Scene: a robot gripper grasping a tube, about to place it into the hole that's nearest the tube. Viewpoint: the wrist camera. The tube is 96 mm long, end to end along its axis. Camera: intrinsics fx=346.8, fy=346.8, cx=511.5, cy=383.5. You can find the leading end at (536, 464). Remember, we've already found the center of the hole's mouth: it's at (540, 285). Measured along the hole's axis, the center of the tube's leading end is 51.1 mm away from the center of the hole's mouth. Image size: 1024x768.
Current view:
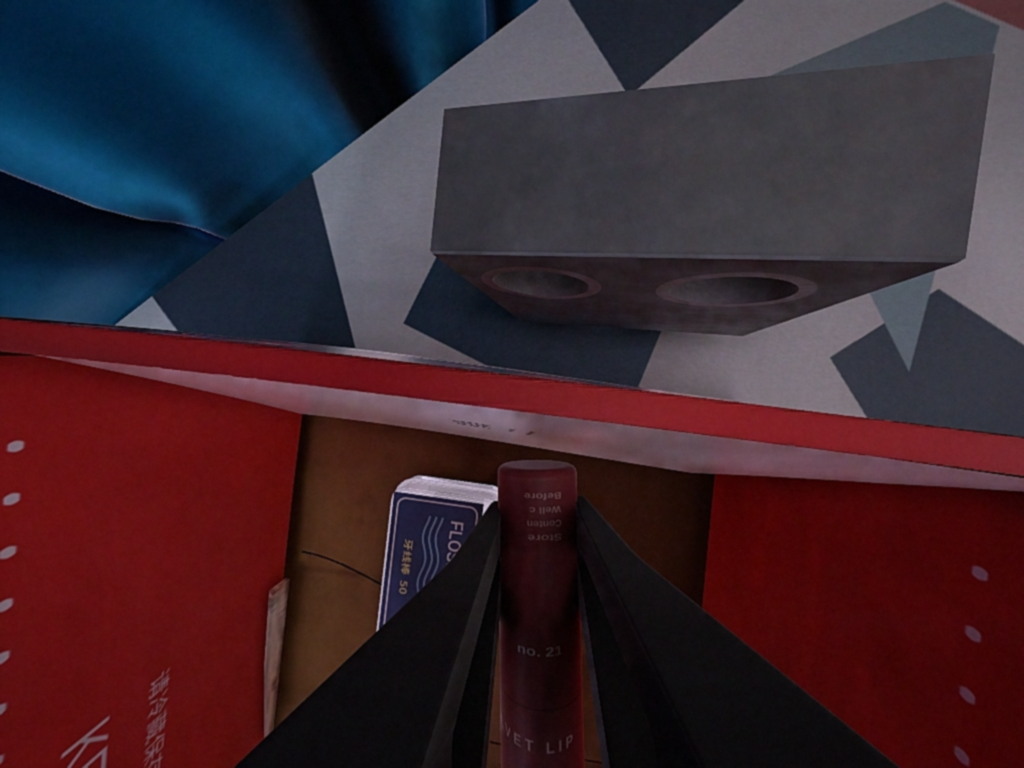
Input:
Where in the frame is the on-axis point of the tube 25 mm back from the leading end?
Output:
(538, 553)
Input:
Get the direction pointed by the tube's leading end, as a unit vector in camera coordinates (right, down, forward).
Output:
[-0.01, -1.00, 0.07]
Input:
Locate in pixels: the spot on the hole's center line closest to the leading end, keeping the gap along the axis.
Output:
(521, 462)
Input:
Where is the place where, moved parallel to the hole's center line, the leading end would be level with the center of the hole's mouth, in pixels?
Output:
(556, 286)
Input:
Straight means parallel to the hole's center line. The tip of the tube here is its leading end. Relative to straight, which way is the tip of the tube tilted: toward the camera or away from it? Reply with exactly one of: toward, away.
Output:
away
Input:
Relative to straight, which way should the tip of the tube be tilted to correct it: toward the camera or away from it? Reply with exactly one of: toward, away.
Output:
toward
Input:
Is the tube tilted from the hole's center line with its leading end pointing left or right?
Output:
left
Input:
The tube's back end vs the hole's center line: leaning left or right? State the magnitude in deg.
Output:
7° right
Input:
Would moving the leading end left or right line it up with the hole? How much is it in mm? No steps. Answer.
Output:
4 mm left
